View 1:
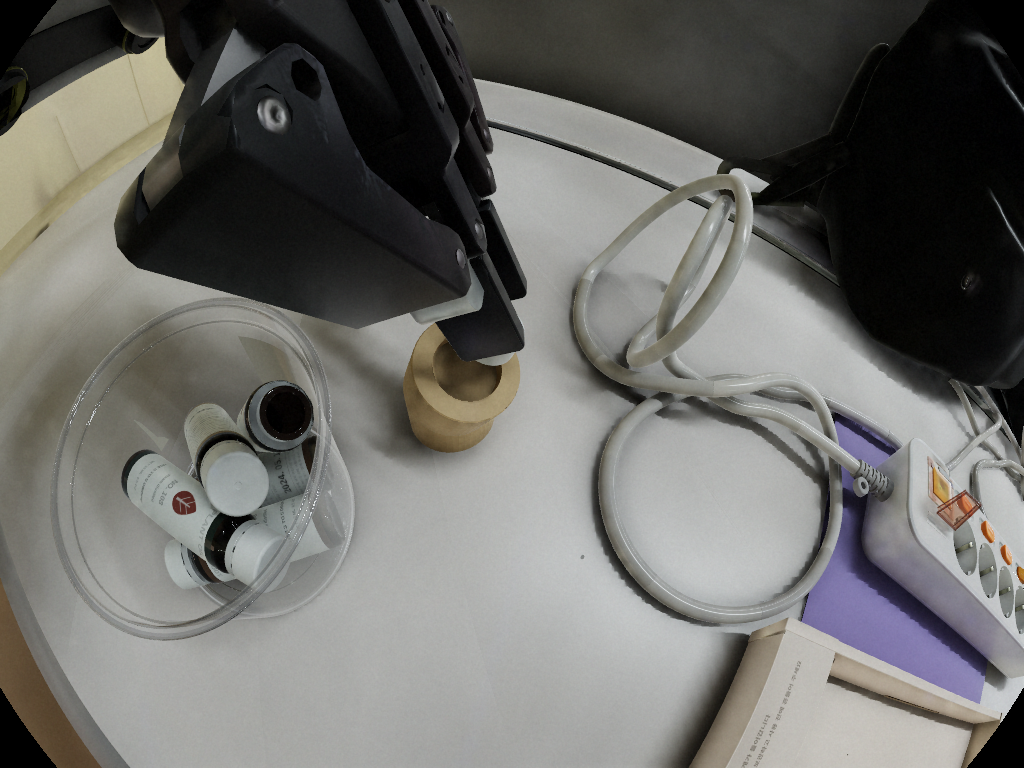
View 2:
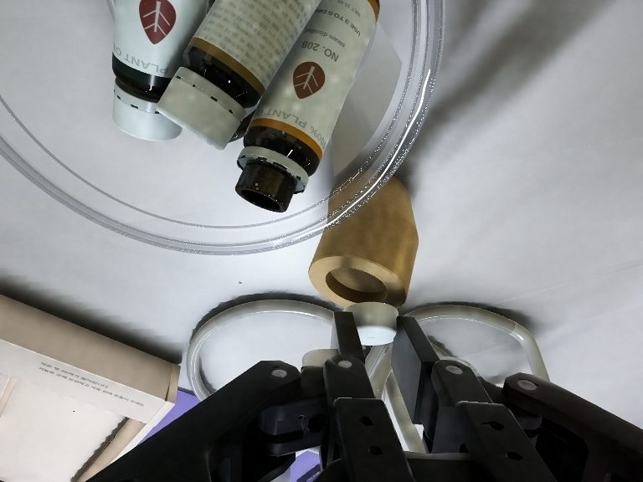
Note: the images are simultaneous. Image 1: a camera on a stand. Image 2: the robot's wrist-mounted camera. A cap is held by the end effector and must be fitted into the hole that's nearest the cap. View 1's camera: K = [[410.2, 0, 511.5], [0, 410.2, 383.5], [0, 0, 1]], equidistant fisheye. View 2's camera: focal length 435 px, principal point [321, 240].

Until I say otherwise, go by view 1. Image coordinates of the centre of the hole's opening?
[467, 366]
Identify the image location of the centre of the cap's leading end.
[485, 340]
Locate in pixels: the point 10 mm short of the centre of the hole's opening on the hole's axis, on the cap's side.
[475, 357]
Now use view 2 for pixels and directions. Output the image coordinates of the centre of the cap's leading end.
[370, 312]
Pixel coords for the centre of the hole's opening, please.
[356, 286]
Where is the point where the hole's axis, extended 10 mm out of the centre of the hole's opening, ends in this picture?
[349, 307]
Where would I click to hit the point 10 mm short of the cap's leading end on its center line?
[371, 336]
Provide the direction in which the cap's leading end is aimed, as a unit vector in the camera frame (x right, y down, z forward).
[0.03, -0.85, 0.52]
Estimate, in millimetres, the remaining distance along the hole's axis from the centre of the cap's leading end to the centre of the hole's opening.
7.5 mm
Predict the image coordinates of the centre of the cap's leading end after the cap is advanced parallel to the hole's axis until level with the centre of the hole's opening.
[374, 296]
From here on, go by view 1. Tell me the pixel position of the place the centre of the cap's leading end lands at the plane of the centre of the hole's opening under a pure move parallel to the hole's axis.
[480, 347]
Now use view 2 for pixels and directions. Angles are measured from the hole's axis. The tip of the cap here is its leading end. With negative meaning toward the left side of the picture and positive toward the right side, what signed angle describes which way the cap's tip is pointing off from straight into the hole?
-16°
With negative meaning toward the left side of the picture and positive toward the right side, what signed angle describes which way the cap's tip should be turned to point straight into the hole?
+16°
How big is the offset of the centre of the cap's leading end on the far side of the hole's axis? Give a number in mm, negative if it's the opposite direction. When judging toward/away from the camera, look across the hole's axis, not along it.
3.4
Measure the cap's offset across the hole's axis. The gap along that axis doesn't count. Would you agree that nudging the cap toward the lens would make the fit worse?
No
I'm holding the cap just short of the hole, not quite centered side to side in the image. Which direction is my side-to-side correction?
Leftward.
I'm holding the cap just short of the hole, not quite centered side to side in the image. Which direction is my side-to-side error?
Rightward.
